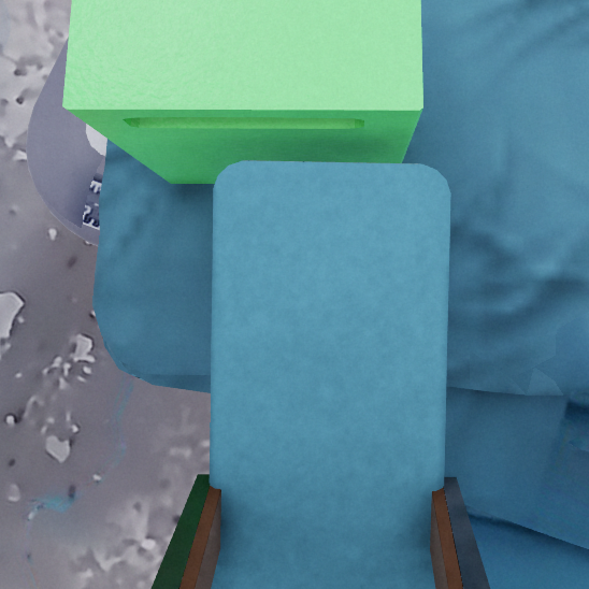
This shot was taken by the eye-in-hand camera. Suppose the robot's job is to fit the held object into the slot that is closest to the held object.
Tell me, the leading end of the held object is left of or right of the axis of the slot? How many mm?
22 mm right
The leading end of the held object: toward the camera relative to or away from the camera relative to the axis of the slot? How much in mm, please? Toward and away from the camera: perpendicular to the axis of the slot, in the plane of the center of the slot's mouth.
4 mm toward
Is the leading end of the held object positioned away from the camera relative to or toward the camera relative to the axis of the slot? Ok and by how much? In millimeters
4 mm toward
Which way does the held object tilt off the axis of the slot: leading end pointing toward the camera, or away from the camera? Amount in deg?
13° toward
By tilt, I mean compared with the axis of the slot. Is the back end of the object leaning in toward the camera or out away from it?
away
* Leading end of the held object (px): (333, 162)
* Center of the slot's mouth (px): (245, 123)
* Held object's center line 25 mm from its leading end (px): (331, 262)
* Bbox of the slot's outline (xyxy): [122, 117, 364, 128]
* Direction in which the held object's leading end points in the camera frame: [0.02, -1.00, -0.04]
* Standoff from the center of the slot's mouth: 10 mm
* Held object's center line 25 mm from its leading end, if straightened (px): (332, 264)
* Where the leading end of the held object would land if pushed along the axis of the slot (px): (333, 121)
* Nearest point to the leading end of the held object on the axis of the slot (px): (244, 163)
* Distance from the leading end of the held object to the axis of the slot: 22 mm
